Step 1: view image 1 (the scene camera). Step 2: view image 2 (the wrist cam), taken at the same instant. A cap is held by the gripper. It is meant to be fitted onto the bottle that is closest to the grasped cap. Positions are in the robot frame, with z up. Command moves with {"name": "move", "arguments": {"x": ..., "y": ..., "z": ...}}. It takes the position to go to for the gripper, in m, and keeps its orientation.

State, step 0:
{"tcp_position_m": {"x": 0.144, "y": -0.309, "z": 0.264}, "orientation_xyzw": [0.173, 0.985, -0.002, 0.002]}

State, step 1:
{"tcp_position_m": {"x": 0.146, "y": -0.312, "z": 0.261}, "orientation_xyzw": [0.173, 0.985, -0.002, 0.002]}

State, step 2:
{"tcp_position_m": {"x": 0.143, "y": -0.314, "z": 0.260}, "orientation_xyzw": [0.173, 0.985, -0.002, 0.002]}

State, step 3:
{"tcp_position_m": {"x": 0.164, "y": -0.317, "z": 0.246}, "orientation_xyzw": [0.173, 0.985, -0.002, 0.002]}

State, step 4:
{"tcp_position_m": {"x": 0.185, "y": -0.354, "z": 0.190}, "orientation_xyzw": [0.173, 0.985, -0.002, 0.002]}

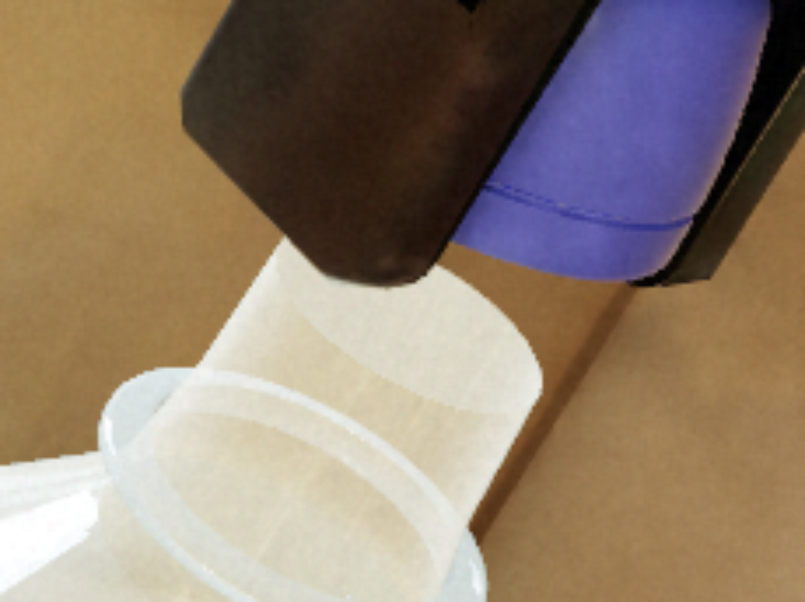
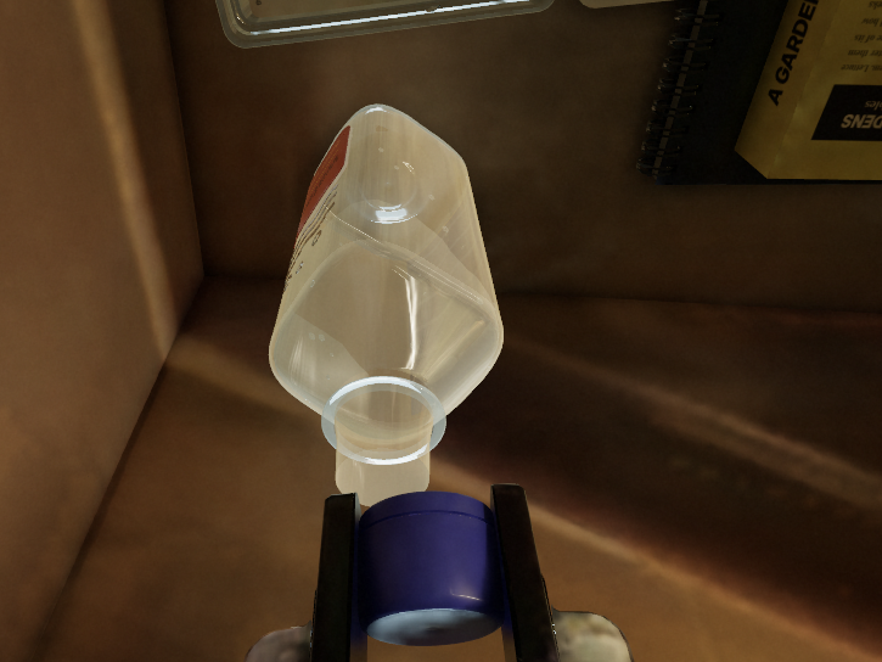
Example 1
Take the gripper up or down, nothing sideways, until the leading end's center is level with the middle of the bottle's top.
{"name": "move", "arguments": {"x": 0.185, "y": -0.354, "z": 0.173}}

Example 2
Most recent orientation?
[0.173, 0.985, -0.002, 0.002]
